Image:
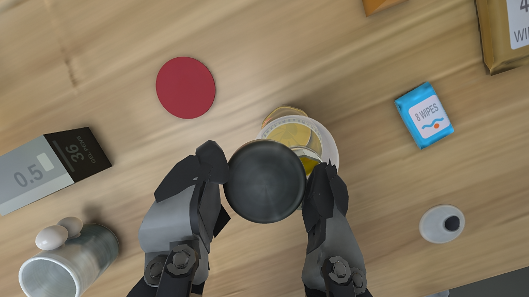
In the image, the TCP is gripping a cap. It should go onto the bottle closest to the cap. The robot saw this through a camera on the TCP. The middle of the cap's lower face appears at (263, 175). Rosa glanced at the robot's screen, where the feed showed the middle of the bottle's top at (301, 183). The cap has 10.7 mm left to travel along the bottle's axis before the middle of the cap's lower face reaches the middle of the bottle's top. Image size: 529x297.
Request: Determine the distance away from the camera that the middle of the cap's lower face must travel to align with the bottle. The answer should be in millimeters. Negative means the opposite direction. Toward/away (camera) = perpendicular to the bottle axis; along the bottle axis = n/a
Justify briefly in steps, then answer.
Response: Leading end at (263, 175), bottle at (301, 183)
Gap along the axis ≈ 10.7 mm
Pushed straight on, it lands at (264, 169)
Its miss has a component of 16.3 px towards the camera
Scale that way ≈ 1.57 px/mm
Offset = 16.3 / 1.57 = 10.4 mm
Answer: +10.4
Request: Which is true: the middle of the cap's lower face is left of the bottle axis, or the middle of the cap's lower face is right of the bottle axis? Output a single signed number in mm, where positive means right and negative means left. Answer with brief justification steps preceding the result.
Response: Leading end at (263, 175), bottle at (301, 183)
Gap along the axis ≈ 10.7 mm
Pushed straight on, it lands at (264, 169)
Its miss has a component of 35.6 px left
Scale that way ≈ 1.67 px/mm
Offset = 35.6 / 1.67 = 21.3 mm
Answer: -21.3
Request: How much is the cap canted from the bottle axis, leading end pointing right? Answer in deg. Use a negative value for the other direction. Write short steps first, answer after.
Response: Leading end at (263, 175)
10 mm back along its center line: (264, 179)
If it were straight, that would be at (262, 182)
The difference has a component of 2.1 px right
At about 1.95 px/mm, that's 2.1 / 1.95 = 1.1 mm
Its tail end leans asin(1.1 / 10) = 6° that way, so its leading end points left
Answer: -6
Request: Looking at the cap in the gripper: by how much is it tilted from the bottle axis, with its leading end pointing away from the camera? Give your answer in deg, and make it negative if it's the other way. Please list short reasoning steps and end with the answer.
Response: If it were straight, the cap would be seen about 20° from end-on
It's seen about 12° from end-on
Its tail end leans 20 - 12 = 8° towards the camera, so its leading end points away from the camera
Answer: +8
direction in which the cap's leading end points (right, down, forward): [-0.05, -0.09, 1.00]
